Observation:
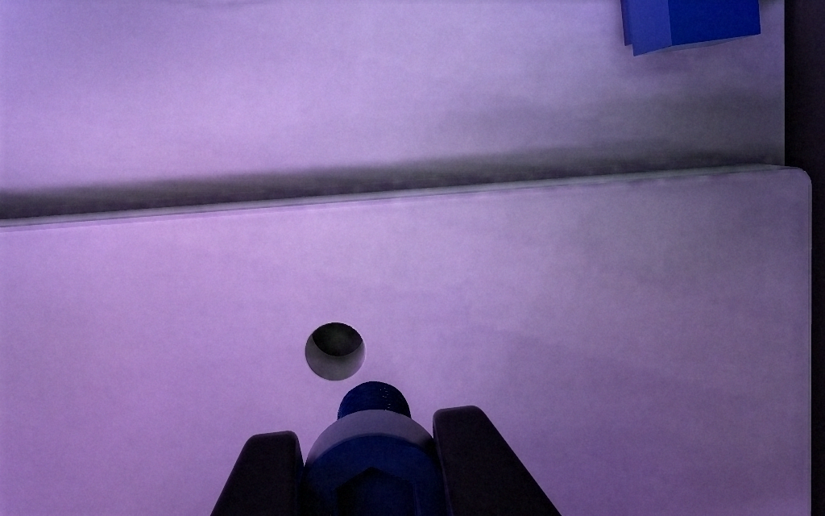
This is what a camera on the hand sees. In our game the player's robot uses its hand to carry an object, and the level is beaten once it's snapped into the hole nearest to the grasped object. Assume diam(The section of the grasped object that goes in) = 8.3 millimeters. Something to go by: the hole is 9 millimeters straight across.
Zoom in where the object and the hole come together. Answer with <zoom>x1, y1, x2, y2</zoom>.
<zoom>210, 176, 550, 516</zoom>
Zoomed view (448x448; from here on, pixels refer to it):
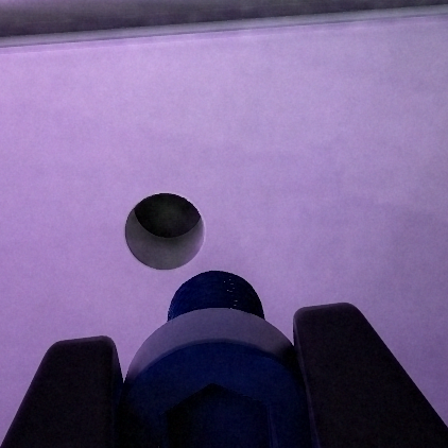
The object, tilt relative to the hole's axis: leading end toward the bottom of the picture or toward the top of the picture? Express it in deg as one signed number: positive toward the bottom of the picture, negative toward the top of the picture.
4.2
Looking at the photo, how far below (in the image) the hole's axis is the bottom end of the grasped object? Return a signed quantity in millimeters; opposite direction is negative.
-1.5
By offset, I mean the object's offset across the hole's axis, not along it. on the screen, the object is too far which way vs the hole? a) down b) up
b
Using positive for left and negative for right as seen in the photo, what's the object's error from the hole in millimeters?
-5.5 mm
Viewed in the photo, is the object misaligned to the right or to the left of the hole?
Right
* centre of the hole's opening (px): (164, 231)
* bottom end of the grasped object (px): (215, 315)
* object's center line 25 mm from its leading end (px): (213, 418)
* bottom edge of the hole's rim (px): (165, 269)
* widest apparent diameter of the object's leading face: 95 px
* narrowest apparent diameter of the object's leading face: 92 px
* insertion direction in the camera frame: [-0.06, -0.15, 0.99]
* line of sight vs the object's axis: 14.9 deg
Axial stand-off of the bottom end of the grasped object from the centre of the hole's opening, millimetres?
Hard to tell from nearly end-on: roughly 31 to 45 mm. A look from the side would settle it.
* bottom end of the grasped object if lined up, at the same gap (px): (151, 333)
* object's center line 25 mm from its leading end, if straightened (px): (220, 445)
